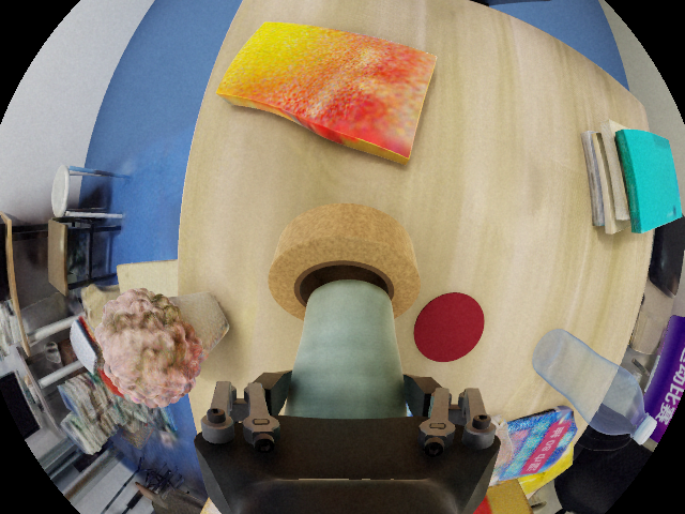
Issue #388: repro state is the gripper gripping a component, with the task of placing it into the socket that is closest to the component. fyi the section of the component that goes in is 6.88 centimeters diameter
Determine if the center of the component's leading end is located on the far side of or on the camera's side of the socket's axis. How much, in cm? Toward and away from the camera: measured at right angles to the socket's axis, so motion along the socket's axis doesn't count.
0.7 cm to the far side
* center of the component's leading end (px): [349, 302]
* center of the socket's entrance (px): [343, 294]
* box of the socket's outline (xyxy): [299, 265, 388, 316]
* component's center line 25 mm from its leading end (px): [348, 329]
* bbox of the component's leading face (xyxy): [310, 278, 388, 320]
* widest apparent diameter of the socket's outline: 89 px
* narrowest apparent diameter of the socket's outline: 51 px
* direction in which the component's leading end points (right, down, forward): [0.04, -0.73, 0.69]
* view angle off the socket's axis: 54.6°
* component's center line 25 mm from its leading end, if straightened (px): [348, 329]
